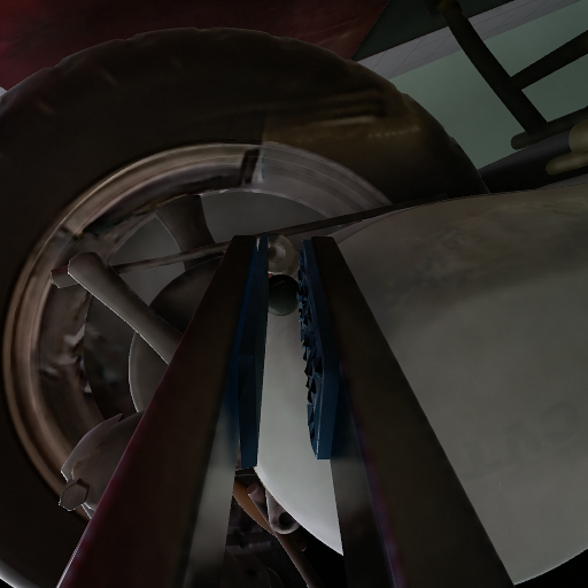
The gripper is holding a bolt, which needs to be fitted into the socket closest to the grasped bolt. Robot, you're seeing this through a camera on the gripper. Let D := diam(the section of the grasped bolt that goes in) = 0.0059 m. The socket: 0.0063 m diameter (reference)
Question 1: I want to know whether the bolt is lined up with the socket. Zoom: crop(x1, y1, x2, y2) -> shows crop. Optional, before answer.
crop(200, 210, 320, 330)
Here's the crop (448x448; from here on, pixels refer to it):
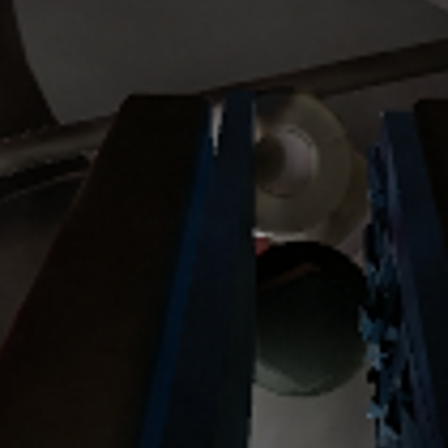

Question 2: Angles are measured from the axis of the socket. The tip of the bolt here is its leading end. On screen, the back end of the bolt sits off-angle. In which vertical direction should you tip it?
Up

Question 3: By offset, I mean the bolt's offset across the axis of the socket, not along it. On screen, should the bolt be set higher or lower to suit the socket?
higher

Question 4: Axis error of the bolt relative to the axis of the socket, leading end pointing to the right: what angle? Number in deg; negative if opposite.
0.6

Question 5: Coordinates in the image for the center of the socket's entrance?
(282, 161)

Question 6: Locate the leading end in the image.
(259, 264)

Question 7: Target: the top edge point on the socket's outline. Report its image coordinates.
(282, 129)

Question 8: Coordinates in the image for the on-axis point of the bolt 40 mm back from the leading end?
(309, 332)

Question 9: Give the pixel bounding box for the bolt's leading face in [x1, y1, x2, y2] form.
[230, 235, 288, 293]

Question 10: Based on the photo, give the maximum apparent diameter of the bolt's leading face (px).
59 px

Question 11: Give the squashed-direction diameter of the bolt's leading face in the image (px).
57 px

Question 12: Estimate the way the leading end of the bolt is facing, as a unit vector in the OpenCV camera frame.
[-0.16, -0.16, 0.97]

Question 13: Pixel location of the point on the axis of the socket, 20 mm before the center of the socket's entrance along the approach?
(309, 165)

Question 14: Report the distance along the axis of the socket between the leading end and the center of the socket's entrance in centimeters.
Unclear when looking along the axis: roughly 0.00 to 1.00 cm. A look from the side would help.

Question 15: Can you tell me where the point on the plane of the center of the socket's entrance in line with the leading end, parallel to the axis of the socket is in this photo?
(257, 263)

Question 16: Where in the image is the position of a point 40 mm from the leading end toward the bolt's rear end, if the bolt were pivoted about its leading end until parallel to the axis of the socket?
(315, 316)
